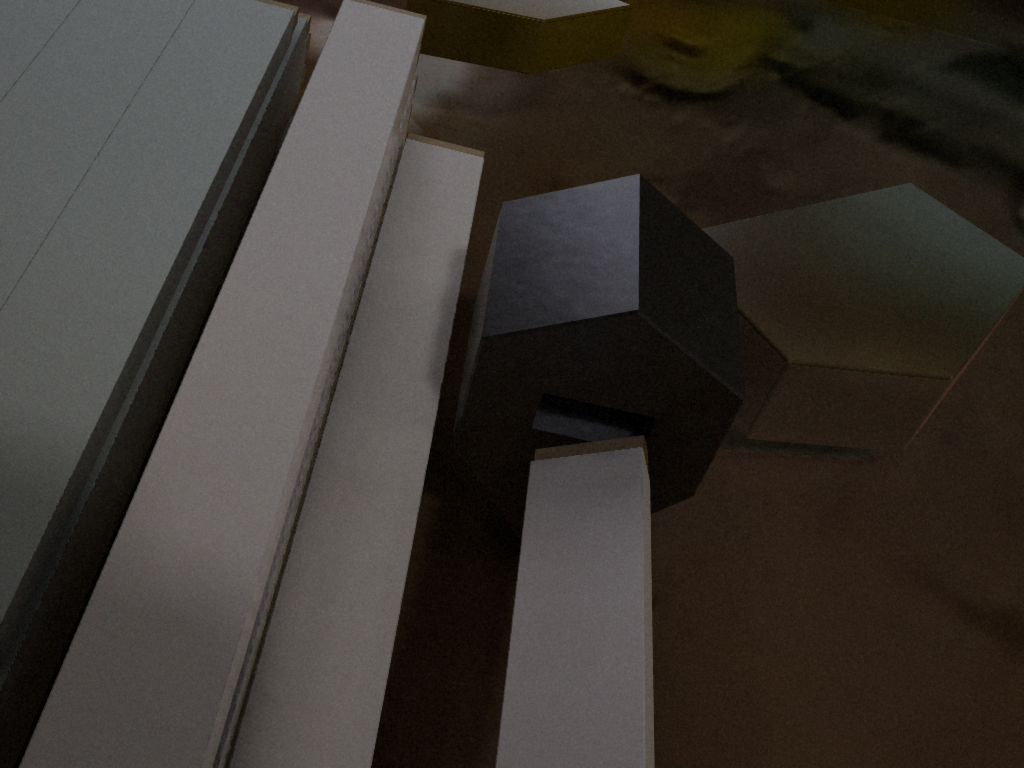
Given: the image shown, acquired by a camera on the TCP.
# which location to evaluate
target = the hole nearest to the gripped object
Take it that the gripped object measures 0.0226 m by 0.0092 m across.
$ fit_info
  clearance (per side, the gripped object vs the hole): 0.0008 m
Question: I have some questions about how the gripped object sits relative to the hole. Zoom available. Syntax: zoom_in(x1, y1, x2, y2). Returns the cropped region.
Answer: zoom_in(250, 178, 840, 768)
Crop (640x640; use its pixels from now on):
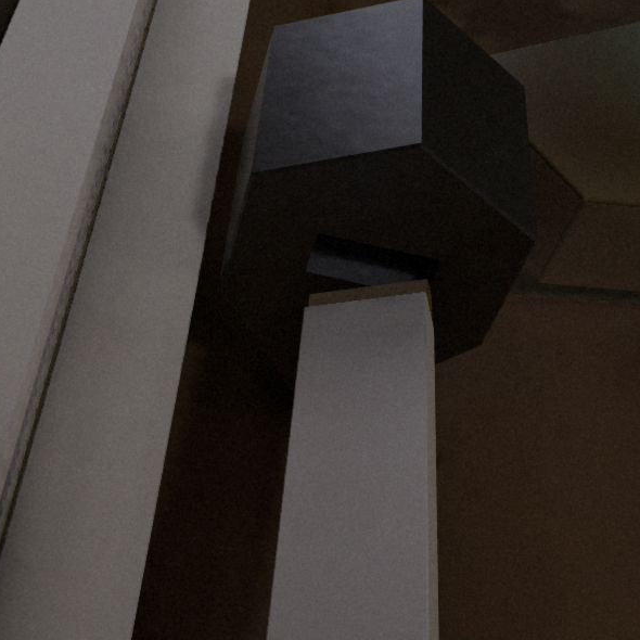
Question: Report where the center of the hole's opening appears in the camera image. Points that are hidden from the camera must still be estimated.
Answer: (372, 266)
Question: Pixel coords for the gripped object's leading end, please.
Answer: (370, 295)
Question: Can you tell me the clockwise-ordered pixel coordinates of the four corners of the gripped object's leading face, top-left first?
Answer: (308, 293), (427, 277), (431, 297), (314, 312)
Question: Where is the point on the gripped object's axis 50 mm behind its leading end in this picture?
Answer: (360, 497)
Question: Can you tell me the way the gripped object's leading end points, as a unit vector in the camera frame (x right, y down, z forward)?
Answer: [0.09, -0.58, 0.81]
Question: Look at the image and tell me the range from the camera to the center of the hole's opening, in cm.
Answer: 24.3 cm
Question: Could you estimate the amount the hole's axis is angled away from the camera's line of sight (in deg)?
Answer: 45°
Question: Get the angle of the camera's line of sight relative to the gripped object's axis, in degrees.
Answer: 39°
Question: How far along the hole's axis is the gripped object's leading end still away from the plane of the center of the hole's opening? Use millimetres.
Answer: 8 mm
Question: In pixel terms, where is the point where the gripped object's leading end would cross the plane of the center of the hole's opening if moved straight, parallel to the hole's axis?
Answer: (371, 264)
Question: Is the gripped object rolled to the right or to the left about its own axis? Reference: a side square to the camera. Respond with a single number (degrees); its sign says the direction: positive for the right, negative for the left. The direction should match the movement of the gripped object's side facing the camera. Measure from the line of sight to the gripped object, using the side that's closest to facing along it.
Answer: -13
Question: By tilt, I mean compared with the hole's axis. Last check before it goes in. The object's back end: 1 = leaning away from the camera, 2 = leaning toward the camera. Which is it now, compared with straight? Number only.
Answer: 2
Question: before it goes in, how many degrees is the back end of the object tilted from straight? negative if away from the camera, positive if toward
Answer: +8°
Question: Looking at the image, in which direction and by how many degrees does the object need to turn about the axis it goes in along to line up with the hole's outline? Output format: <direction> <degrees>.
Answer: clockwise 27
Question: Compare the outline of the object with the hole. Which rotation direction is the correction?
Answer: Clockwise
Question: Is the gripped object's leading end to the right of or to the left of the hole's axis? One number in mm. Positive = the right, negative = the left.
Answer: 0
